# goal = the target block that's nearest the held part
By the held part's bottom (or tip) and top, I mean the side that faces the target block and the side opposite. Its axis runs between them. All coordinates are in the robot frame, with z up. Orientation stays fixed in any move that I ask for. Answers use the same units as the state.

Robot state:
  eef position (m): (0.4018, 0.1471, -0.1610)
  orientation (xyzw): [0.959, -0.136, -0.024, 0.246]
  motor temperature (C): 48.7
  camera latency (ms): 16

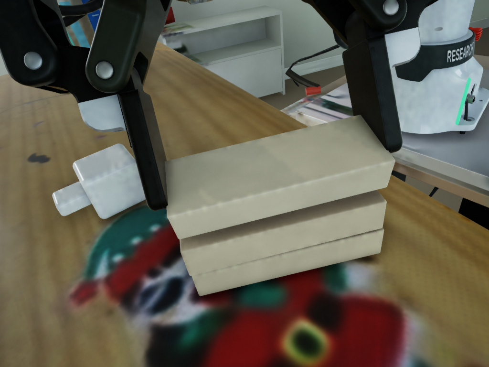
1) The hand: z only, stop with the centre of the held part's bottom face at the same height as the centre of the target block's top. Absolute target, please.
(0.4018, 0.1471, -0.1675)
